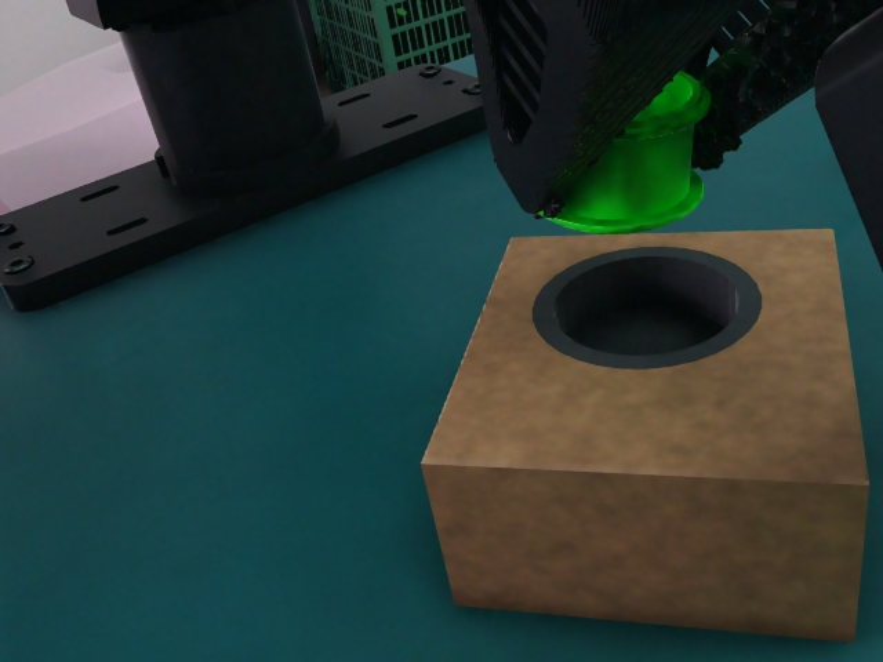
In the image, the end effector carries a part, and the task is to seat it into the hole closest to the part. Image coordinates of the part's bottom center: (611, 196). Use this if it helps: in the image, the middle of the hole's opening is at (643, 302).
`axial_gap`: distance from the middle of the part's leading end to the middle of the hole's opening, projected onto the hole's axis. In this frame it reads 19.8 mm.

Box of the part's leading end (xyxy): [524, 159, 701, 239]
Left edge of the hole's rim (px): (552, 309)
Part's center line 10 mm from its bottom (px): (613, 149)
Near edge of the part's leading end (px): (614, 239)
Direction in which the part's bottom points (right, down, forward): [0.07, 0.82, 0.56]
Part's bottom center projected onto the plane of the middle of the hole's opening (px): (619, 282)
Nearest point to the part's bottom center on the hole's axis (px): (638, 213)
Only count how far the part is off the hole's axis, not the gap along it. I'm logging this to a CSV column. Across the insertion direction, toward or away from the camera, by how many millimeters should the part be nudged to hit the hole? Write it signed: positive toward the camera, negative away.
8
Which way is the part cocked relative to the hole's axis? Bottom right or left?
Left
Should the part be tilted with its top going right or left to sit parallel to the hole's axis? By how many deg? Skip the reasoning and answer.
Left, 6°
